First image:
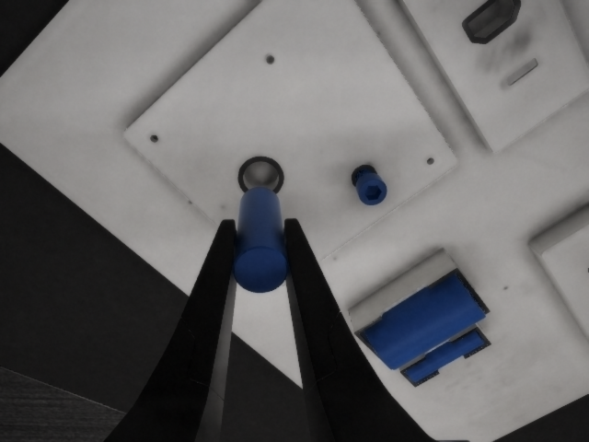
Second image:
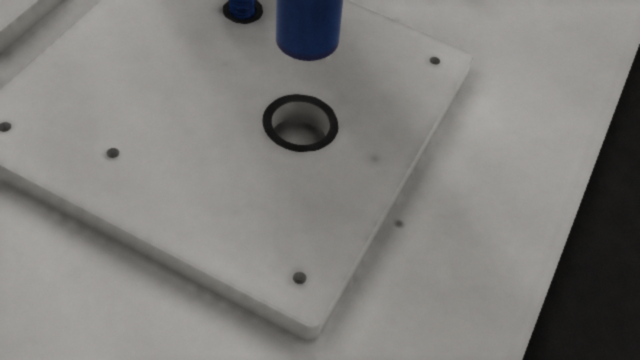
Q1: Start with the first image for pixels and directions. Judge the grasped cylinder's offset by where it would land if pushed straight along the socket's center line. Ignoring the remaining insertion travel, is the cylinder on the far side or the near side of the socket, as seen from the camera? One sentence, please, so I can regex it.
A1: It is on the near side.
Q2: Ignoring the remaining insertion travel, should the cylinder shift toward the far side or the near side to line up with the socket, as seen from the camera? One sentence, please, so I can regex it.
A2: It should shift toward the far side.
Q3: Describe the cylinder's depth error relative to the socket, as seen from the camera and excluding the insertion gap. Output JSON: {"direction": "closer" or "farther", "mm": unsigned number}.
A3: {"direction": "closer", "mm": 1.5}
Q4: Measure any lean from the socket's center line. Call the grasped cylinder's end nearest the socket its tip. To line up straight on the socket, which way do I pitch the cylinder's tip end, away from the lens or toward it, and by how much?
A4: Toward the lens, 3°
